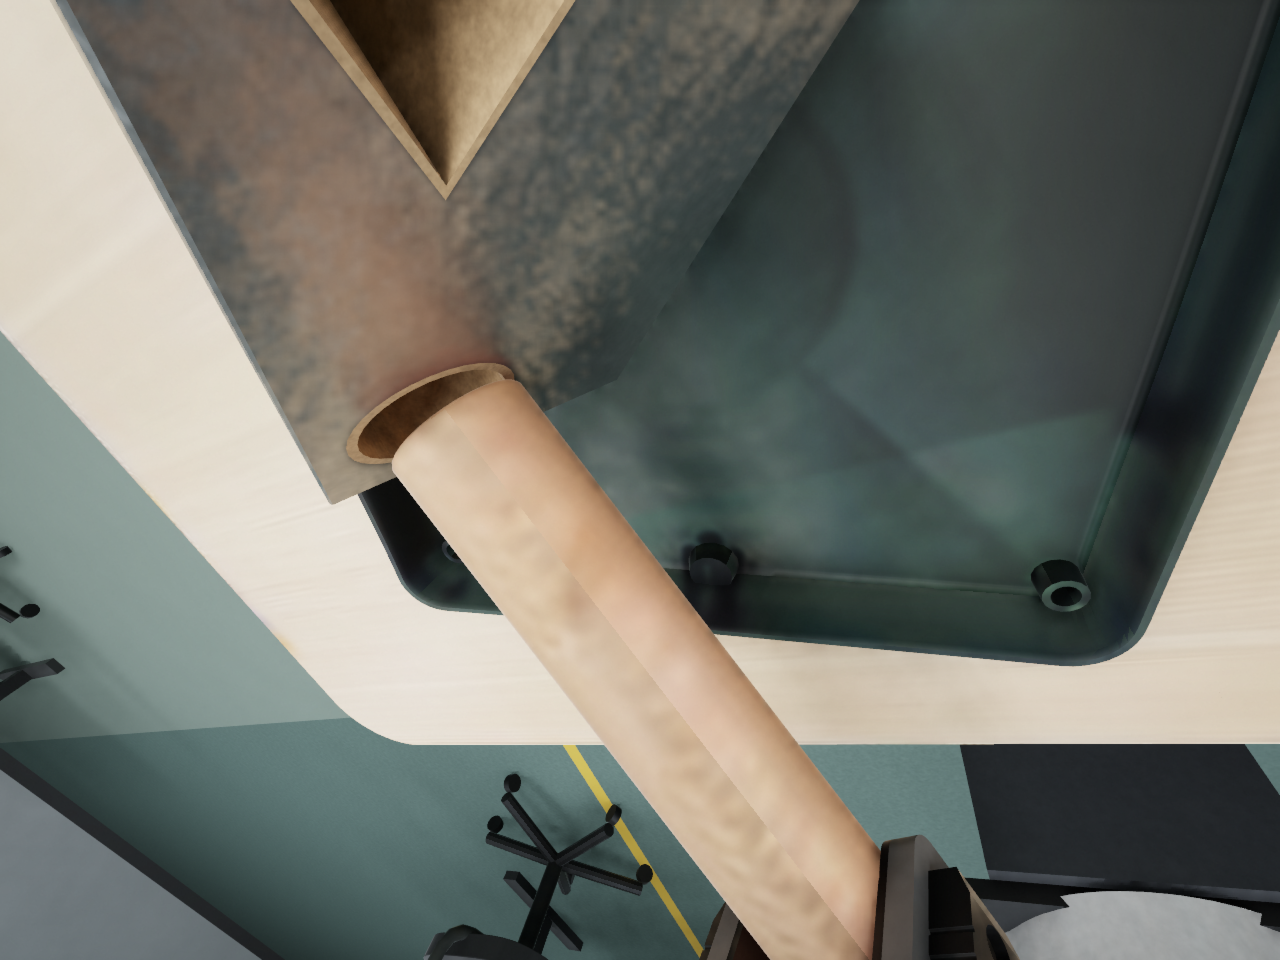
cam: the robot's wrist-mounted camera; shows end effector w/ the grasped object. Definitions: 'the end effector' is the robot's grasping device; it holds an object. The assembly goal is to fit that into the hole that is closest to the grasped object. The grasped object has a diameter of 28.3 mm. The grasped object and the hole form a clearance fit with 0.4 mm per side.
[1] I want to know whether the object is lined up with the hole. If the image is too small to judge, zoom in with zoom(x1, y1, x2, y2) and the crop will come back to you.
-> zoom(240, 230, 930, 920)
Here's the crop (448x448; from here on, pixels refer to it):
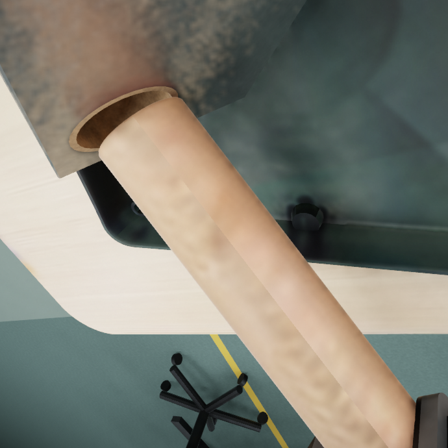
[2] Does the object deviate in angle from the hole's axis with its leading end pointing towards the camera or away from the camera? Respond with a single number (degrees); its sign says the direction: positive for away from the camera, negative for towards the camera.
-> -5
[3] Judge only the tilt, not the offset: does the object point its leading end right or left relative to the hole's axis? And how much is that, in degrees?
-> left, 7 degrees
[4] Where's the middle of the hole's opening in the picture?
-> (127, 120)
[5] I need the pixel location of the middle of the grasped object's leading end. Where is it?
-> (140, 125)
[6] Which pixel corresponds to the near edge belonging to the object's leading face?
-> (134, 112)
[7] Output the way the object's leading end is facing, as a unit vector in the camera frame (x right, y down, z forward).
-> [-0.61, -0.79, -0.01]
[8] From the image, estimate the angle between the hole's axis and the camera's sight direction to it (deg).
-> 69 degrees
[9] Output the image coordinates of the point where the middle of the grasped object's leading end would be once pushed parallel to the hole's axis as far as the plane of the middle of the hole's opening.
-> (135, 116)
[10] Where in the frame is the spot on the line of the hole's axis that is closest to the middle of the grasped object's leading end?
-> (133, 130)
